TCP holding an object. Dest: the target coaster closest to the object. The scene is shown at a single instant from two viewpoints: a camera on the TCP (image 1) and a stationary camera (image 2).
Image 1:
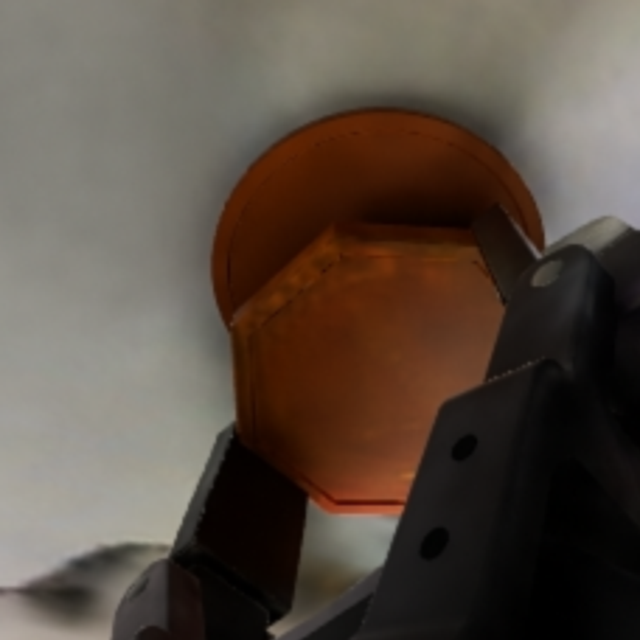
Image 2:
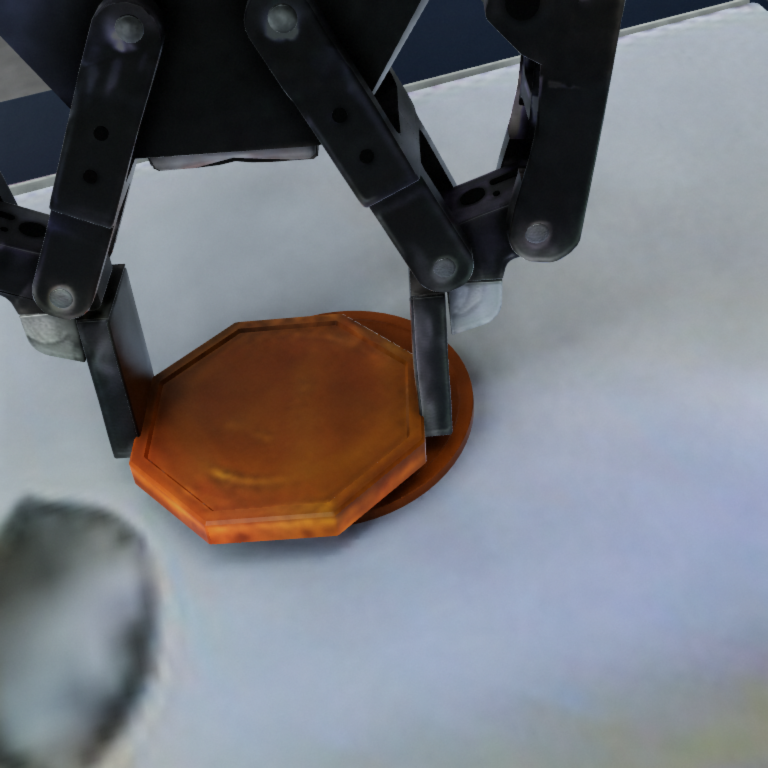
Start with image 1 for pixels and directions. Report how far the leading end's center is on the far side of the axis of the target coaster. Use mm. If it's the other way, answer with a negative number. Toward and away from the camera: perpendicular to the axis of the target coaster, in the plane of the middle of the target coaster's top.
17.1
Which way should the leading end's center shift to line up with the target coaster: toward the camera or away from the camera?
toward
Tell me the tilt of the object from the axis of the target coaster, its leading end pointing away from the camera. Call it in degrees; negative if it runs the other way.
5
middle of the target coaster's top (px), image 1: (381, 283)
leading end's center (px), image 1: (395, 376)
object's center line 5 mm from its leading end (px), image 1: (397, 389)
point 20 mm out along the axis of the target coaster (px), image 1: (389, 339)
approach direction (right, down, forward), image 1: [-0.09, -0.58, 0.81]
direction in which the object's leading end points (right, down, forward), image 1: [-0.08, -0.50, 0.86]
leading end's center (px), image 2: (284, 431)
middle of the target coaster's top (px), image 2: (332, 405)
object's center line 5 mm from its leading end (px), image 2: (281, 415)
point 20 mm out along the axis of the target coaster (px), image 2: (317, 345)
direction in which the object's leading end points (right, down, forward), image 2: [0.08, 0.74, 0.67]
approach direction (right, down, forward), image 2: [0.13, 0.68, 0.72]
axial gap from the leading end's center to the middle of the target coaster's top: 8.3 mm
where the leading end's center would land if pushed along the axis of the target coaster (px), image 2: (291, 455)
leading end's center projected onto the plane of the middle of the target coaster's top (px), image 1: (392, 352)
